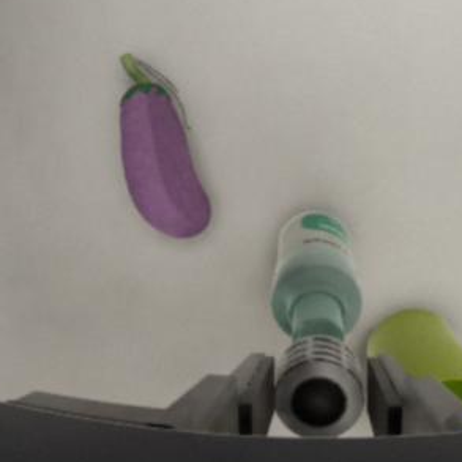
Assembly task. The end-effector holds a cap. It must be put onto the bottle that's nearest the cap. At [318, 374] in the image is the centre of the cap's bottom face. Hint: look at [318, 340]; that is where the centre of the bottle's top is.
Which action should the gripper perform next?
Tilt the cap's rear end 15° away from the camera, pivoting on its leading end. Move the cap 4.8 mm away from the camera. Then guide it straight on.
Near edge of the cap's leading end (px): [317, 334]
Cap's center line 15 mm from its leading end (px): [318, 391]
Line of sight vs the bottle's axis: 31°
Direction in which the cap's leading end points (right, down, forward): [-0.02, 0.00, 1.00]
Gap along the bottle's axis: 29.7 mm
